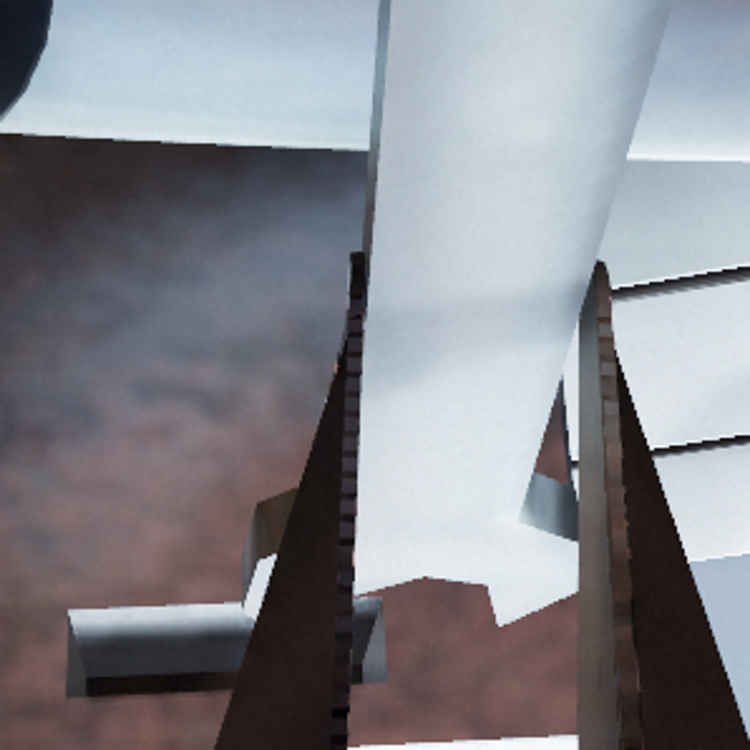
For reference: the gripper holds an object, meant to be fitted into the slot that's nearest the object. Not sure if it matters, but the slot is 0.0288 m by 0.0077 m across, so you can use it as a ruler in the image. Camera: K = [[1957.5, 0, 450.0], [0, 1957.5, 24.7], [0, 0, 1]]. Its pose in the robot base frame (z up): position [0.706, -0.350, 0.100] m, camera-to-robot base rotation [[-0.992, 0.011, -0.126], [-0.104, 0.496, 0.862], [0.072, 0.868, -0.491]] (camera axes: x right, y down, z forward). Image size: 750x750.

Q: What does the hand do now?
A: Tilt the object's back end 3° down in the image, pivoting on its leading end. Move the object 14 mm left and 4 mm up in the image. Then push it straight in.
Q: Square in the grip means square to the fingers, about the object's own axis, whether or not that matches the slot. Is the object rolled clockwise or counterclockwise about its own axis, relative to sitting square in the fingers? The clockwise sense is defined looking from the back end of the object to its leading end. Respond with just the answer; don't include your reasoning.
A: counterclockwise
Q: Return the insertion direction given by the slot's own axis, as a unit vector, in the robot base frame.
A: [0.00, 1.00, 0.00]
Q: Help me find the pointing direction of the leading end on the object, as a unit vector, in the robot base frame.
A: [-0.02, 1.00, 0.06]
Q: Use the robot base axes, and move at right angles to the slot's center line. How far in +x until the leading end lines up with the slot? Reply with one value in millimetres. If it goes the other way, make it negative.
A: 13
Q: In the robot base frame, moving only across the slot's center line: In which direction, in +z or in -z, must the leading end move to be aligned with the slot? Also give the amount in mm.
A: -z, 5 mm
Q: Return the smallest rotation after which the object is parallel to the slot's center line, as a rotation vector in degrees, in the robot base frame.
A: [-3, 0, -1]
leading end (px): (408, 606)
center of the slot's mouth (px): (227, 646)
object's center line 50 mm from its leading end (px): (466, 337)
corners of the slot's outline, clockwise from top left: (68, 610), (382, 596), (387, 682), (65, 698)
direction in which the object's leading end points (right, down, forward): [-0.08, 0.54, 0.83]
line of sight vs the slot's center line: 12°
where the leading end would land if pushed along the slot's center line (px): (377, 694)
